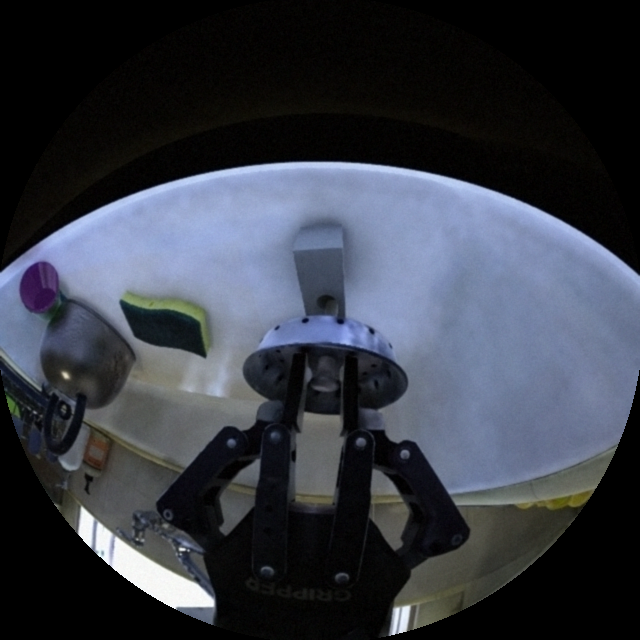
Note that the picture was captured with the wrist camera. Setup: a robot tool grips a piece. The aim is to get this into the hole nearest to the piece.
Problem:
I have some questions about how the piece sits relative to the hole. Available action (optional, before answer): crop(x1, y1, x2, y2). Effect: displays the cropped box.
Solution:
crop(260, 260, 360, 360)
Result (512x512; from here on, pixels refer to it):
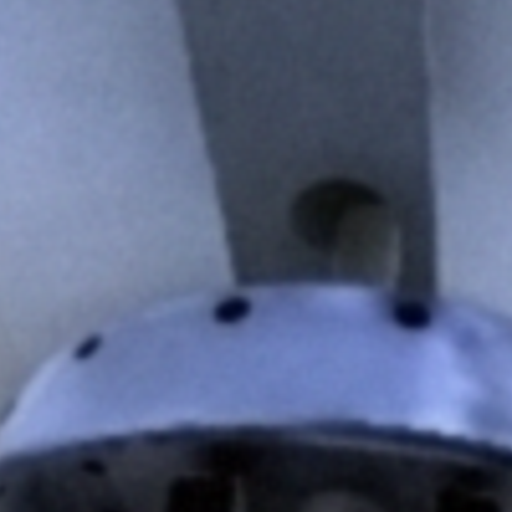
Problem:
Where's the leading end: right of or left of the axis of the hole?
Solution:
right
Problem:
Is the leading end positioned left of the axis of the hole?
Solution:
no
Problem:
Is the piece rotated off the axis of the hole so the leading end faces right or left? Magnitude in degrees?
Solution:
right, 2 degrees
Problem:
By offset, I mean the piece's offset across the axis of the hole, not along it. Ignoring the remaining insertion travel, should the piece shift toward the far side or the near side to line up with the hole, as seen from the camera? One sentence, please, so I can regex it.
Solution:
It should shift toward the far side.
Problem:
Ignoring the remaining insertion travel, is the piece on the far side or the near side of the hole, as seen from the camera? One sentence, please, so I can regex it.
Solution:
It is on the near side.
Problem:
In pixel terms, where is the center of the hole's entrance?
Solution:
[340, 218]
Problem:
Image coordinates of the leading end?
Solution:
[369, 220]
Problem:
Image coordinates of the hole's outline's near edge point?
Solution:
[341, 179]
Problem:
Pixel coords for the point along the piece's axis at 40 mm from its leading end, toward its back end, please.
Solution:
[345, 483]
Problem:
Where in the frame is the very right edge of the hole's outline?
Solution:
[392, 221]
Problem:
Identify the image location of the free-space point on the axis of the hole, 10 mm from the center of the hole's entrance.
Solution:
[336, 272]
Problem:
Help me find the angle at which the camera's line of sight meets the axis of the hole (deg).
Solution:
43 degrees
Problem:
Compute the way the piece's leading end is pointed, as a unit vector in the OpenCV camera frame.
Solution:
[0.10, -0.75, 0.66]
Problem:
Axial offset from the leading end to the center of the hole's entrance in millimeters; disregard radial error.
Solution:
2.3 mm
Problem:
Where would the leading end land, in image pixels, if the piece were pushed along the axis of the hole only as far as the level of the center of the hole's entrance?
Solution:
[370, 209]
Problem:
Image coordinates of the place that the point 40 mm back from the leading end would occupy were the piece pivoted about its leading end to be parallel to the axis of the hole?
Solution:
[358, 479]
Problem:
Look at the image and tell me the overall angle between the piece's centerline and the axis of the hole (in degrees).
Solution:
2 degrees
